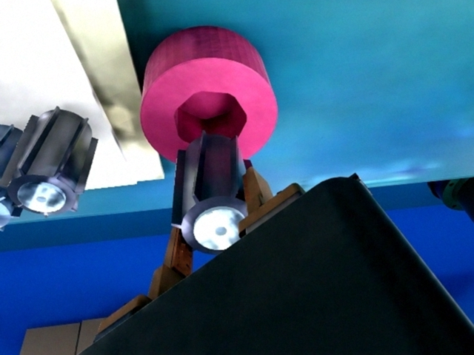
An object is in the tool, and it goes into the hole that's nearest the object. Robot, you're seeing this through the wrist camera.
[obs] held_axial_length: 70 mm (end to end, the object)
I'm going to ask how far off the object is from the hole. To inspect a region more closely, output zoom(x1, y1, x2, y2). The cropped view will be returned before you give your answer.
zoom(100, 50, 360, 310)
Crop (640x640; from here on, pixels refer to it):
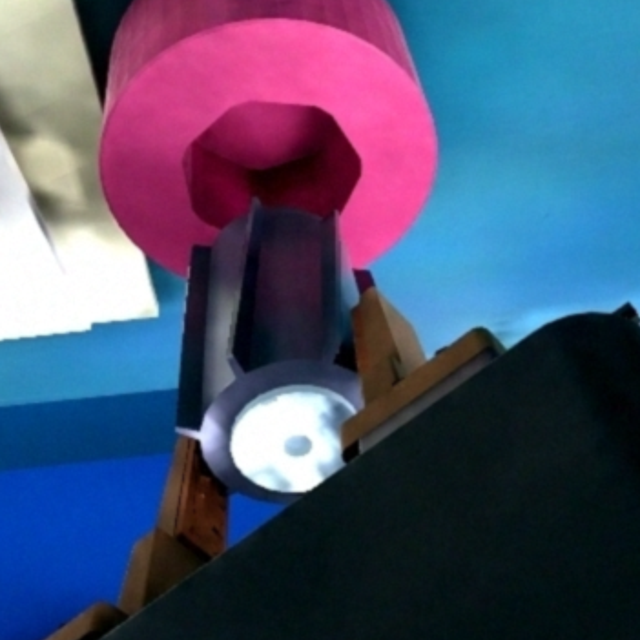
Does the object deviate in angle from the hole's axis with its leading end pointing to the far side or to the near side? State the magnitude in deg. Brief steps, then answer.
If it were straight, the object would be seen about 44° from end-on
It's seen about 31° from end-on
Its back end leans 44 - 31 = 13° to the near side, so its leading end points to the far side
So: 13° to the far side
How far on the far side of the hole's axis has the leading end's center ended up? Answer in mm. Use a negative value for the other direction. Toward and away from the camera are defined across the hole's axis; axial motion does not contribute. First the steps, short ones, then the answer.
Leading end at (278, 271), hole at (272, 176)
Gap along the axis ≈ 24.6 mm
Pushed straight in, it lands at (272, 213)
Its miss has a component of 36.6 px to the far side
Scale that way ≈ 2.75 px/mm
Offset = 36.6 / 2.75 = 13.3 mm
So: 13.3
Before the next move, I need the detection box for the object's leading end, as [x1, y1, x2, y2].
[204, 205, 350, 331]
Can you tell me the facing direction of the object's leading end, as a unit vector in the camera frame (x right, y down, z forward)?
[-0.11, -0.55, 0.83]
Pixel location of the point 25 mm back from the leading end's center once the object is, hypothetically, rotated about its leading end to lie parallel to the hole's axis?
(285, 339)
